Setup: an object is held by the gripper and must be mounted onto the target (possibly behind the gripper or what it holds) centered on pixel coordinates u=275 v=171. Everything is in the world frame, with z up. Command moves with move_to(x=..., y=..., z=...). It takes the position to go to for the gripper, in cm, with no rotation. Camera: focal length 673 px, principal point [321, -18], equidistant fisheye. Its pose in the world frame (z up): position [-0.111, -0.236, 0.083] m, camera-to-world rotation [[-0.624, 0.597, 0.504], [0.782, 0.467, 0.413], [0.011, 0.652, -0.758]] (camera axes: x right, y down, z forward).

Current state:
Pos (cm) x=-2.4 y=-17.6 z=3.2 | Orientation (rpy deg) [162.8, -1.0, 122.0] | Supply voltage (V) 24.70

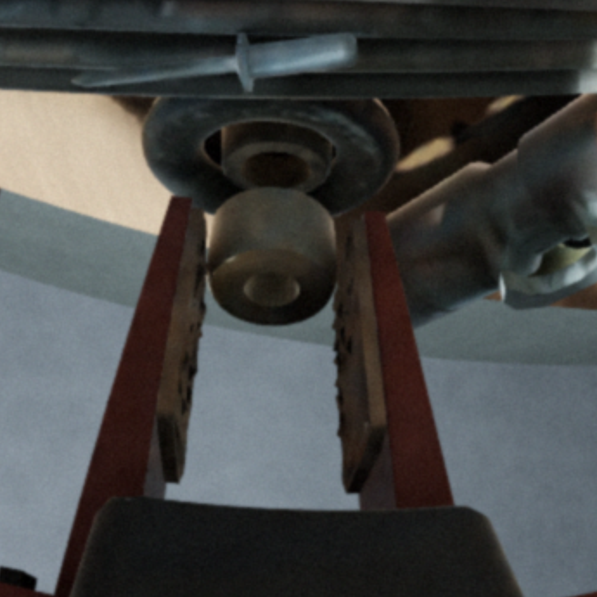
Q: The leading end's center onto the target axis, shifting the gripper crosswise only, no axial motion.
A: move_to(x=-2.2, y=-17.5, z=3.2)
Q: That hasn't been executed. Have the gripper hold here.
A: move_to(x=-2.4, y=-17.6, z=3.2)
